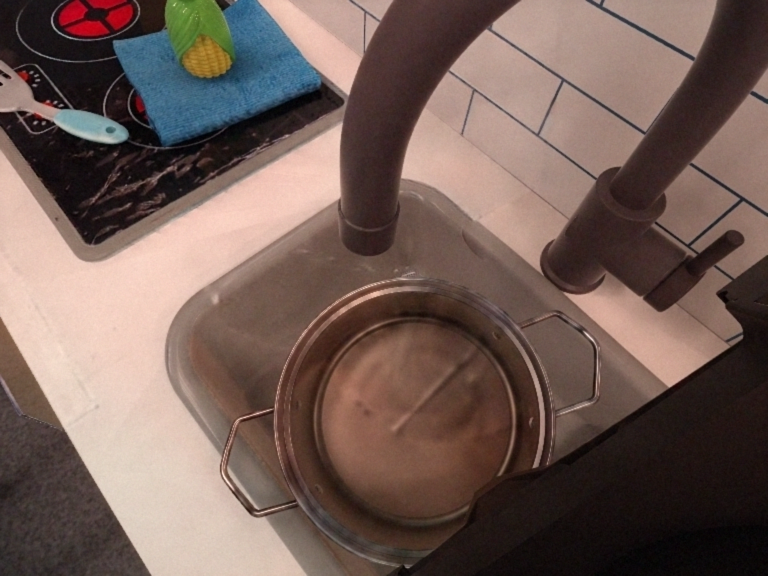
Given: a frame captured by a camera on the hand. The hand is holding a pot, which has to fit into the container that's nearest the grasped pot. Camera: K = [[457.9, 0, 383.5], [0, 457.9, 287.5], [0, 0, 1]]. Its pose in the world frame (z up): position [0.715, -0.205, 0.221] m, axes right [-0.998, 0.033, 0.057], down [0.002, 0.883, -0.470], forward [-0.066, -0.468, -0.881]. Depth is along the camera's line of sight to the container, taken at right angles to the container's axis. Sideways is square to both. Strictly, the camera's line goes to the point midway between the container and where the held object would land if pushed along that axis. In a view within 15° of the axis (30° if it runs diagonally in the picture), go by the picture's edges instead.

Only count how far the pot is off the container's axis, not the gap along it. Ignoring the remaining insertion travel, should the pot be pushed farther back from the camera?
Yes.
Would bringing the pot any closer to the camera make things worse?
Yes
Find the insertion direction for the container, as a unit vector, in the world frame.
[0.00, 0.00, -1.00]
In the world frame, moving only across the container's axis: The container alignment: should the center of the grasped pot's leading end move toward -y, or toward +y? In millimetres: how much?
15.4 mm -y
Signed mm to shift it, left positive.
-4.5 mm
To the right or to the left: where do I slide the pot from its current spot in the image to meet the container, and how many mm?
To the right, 4.5 mm
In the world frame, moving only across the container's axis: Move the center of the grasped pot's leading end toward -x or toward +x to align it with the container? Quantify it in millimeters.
15.5 mm -x
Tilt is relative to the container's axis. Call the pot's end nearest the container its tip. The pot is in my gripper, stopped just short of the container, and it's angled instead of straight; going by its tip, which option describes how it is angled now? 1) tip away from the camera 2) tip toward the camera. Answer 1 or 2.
1
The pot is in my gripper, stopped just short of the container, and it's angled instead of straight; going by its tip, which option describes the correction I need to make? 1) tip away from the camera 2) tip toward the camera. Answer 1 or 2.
2
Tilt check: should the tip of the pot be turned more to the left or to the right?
left
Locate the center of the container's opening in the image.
[438, 392]
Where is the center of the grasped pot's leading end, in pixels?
[414, 414]
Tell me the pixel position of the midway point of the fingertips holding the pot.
[495, 493]
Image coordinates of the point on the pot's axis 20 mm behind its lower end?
[411, 411]
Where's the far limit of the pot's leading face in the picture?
[461, 328]
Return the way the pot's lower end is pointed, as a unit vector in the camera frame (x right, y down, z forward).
[0.11, 0.32, 0.94]
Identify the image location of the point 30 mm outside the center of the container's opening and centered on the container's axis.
[450, 372]
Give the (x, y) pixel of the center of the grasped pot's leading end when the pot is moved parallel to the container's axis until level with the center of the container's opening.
[408, 425]
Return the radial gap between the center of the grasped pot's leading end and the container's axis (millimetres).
21.8
